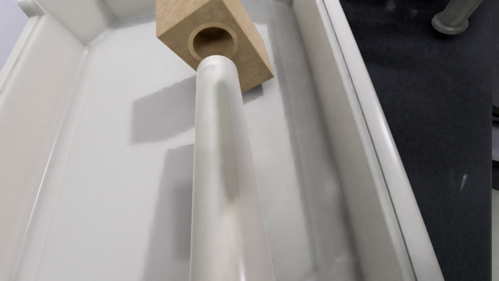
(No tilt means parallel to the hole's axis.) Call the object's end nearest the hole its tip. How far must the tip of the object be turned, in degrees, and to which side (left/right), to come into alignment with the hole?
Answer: 2.6 degrees, left
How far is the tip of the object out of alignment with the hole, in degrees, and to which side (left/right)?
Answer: 2.6 degrees, right
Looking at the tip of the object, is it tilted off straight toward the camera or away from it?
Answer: Away
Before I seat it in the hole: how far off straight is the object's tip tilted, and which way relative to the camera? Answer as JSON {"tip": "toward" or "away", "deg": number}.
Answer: {"tip": "away", "deg": 15.0}
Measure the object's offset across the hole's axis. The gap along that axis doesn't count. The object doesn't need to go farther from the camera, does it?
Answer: No, it doesn't.
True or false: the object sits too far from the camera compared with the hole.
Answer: True
